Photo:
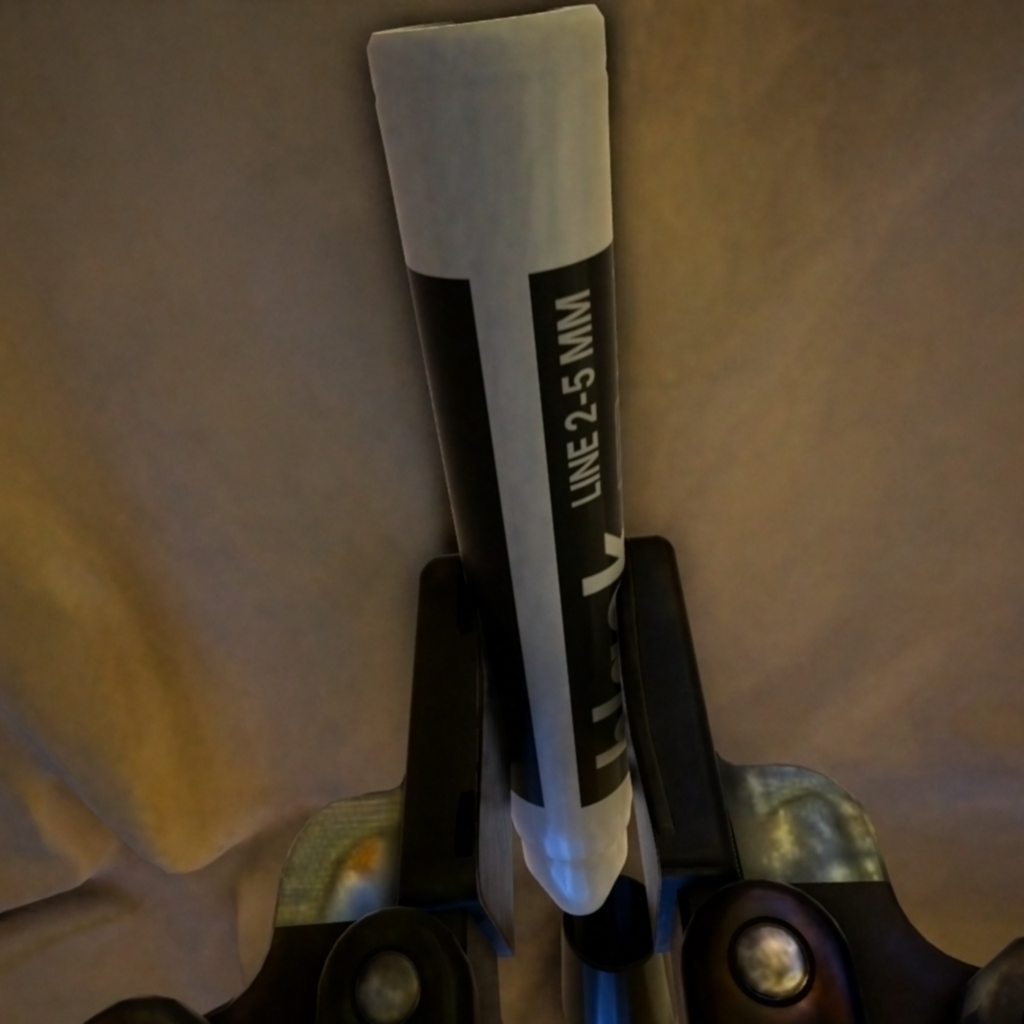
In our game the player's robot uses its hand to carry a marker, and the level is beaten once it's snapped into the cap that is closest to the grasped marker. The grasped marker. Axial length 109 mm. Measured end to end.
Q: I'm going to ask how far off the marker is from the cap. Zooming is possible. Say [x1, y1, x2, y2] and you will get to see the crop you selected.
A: [420, 554, 890, 1024]
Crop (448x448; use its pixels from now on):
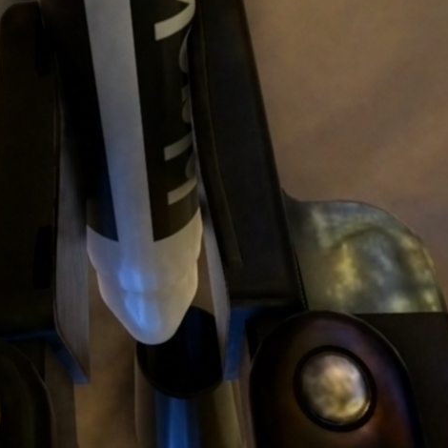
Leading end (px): [152, 319]
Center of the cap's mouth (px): [183, 347]
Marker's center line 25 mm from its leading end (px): [140, 208]
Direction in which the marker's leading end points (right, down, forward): [0.11, 0.84, 0.53]
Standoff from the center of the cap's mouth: 11.0 mm
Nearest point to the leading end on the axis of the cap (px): [180, 305]
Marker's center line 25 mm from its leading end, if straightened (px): [139, 207]
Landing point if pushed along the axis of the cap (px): [157, 361]

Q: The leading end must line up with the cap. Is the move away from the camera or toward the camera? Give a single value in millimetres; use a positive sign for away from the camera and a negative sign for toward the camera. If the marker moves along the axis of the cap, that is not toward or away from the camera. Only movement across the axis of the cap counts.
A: 1.9

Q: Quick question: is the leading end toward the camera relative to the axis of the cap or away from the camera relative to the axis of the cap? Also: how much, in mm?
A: 1.9 mm toward

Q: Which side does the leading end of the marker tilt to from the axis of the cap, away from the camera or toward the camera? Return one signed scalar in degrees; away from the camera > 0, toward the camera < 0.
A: 1

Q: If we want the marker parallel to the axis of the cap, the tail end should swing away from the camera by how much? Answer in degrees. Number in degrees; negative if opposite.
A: 1
